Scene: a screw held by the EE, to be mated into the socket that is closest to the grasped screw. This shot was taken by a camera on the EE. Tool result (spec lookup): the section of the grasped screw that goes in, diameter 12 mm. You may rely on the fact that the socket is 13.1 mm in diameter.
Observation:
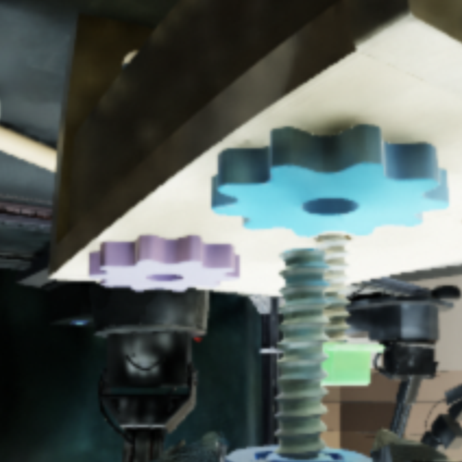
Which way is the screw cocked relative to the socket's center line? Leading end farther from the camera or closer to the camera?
Closer
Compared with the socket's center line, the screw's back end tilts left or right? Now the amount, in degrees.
2 deg left
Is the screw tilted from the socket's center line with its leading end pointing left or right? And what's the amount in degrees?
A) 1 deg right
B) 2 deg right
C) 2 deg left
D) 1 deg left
B
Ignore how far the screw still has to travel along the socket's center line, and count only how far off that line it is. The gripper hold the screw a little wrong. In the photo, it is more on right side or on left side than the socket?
Left side
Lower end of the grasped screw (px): (302, 250)
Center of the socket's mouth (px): (330, 207)
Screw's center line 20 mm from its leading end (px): (300, 339)
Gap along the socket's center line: 10.0 mm
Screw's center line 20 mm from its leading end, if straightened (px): (304, 338)
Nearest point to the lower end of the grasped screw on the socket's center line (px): (331, 249)
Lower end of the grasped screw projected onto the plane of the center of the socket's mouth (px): (301, 208)
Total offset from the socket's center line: 6.5 mm
